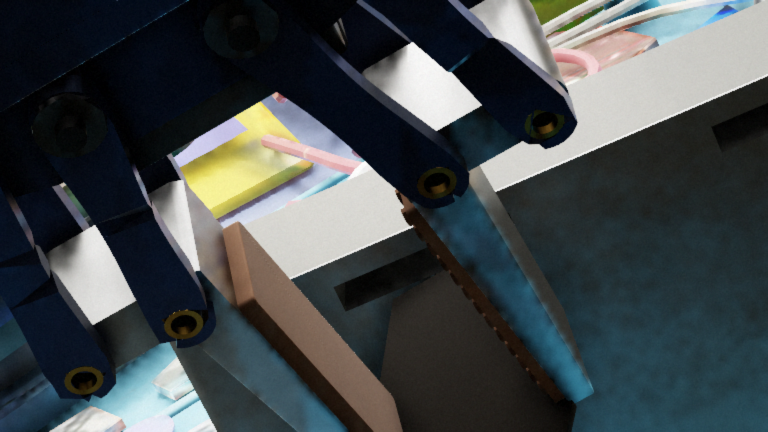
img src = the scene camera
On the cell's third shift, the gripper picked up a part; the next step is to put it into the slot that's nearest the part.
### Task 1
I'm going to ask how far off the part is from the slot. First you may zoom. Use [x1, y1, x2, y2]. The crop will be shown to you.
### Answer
[210, 52, 590, 432]
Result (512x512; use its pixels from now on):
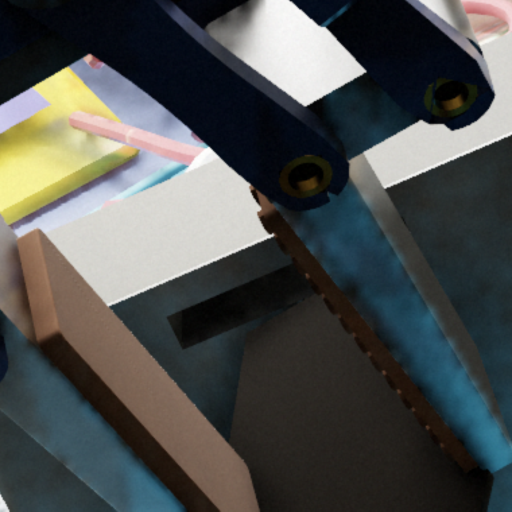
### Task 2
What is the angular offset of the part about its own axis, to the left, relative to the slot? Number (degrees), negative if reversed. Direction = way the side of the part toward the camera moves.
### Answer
9
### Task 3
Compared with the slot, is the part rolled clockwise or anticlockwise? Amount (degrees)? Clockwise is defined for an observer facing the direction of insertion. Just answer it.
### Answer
9° anticlockwise
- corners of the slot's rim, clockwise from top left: (166, 316), (402, 216), (418, 250), (182, 349)
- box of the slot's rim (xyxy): [166, 216, 418, 349]
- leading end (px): (299, 307)
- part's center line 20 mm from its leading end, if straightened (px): (306, 367)
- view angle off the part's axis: 44°
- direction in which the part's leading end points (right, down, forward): [-0.20, -0.64, 0.74]
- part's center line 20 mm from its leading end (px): (332, 408)
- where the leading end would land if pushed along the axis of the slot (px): (297, 295)
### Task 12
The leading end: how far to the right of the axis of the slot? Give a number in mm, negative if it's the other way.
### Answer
0.6
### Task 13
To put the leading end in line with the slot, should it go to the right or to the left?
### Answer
left
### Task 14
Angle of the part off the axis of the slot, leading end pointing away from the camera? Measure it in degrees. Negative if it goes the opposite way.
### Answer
-21
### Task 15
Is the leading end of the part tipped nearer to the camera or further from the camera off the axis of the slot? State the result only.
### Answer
nearer
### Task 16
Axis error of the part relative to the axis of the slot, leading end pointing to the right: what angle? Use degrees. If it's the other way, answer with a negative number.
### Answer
-8
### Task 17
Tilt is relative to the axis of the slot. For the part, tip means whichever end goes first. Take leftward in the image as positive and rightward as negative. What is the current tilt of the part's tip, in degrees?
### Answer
8°
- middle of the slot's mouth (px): (291, 283)
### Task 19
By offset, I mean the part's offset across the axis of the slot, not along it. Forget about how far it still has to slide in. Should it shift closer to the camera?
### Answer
Yes
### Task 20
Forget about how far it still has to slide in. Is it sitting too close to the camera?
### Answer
No
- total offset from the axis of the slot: 1.9 mm
